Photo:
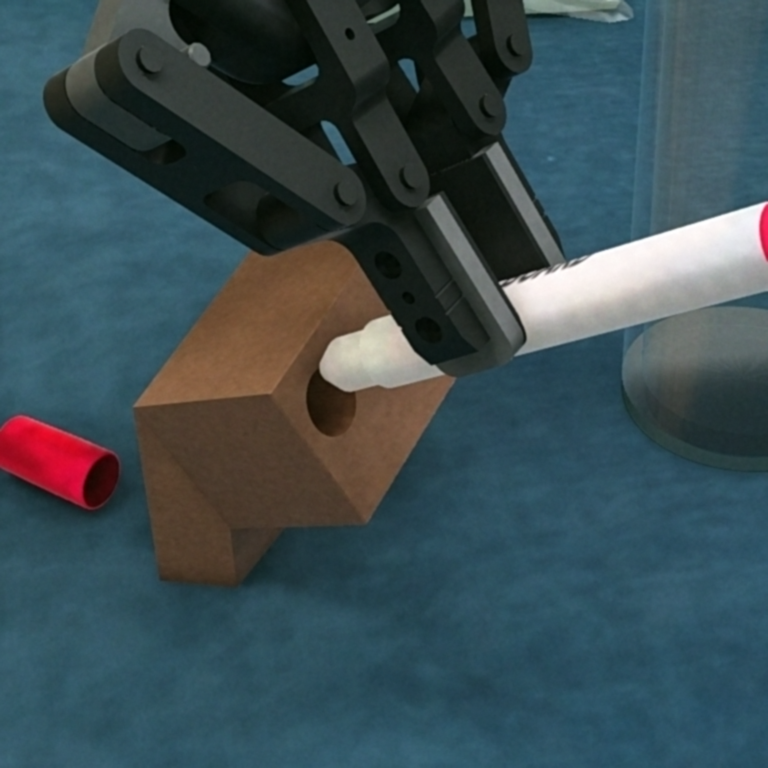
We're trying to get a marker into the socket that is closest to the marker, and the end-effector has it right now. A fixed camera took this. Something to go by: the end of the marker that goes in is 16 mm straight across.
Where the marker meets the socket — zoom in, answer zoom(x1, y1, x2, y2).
zoom(250, 260, 470, 480)
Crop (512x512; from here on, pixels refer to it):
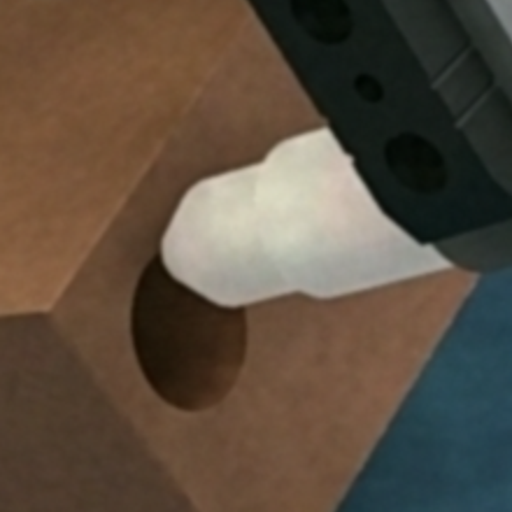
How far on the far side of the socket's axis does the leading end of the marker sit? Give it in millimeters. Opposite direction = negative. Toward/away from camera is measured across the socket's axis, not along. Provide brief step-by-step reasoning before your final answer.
Leading end at [184, 253], socket at [189, 327]
Gap along the axis ≈ 1.2 mm
Pushed straight in, it lands at [175, 254]
Its miss has a component of 6.7 px to the near side
Scale that way ≈ 6.83 px/mm
Offset = 6.7 / 6.83 = 1.0 mm
So: -1.0
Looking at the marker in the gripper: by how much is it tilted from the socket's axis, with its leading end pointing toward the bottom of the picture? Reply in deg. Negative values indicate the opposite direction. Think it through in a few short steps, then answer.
Leading end at [184, 253]
20 mm back along its center line: [320, 214]
If it were straight, that would be at [331, 237]
The difference has a component of 23.5 px toward the top of the picture
At about 10.22 px/mm, that's 23.5 / 10.22 = 2.3 mm
Its back end leans asin(2.3 / 20) = 7° that way, so its leading end points toward the bottom of the picture
So: 7
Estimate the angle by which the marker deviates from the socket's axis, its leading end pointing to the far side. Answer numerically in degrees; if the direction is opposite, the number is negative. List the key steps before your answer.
If it were straight, the marker would be seen about 46° from end-on
It's seen about 44° from end-on
Its back end leans 46 - 44 = 2° to the near side, so its leading end points to the far side
So: 2
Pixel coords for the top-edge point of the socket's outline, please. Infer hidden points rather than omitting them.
[181, 242]
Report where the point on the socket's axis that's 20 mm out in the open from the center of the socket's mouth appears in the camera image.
[336, 313]
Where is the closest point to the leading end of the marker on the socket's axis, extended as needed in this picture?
[198, 326]
